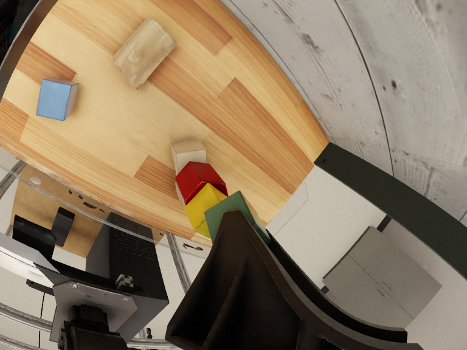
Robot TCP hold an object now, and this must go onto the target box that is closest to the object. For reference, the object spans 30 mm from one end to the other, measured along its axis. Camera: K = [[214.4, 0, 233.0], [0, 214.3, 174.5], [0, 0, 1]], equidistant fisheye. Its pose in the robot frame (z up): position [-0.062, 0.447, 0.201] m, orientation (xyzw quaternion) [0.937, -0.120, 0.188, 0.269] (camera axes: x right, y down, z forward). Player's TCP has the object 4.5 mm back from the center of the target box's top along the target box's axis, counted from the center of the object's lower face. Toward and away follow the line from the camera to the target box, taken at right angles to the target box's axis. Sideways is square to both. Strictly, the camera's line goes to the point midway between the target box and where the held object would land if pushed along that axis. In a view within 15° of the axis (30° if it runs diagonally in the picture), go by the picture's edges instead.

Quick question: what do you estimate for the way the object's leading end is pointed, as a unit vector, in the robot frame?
[0.15, 0.10, -0.98]

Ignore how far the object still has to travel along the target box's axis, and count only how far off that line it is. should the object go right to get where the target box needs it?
no

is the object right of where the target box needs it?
yes

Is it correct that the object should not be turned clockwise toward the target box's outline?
Yes

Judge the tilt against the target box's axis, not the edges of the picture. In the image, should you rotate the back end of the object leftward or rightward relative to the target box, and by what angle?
Rightward, 10°

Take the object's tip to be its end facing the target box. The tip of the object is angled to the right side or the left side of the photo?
It is angled to the right side.

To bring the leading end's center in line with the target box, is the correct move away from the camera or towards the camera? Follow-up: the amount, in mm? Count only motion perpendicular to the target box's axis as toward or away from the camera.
10.1 mm away

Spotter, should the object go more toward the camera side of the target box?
No

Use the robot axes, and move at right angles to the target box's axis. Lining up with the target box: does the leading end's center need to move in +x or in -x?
-x
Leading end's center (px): (231, 211)
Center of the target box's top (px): (220, 224)
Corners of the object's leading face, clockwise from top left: (202, 211), (239, 189), (256, 211), (224, 230)
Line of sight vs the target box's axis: 47°
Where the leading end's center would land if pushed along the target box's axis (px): (228, 207)
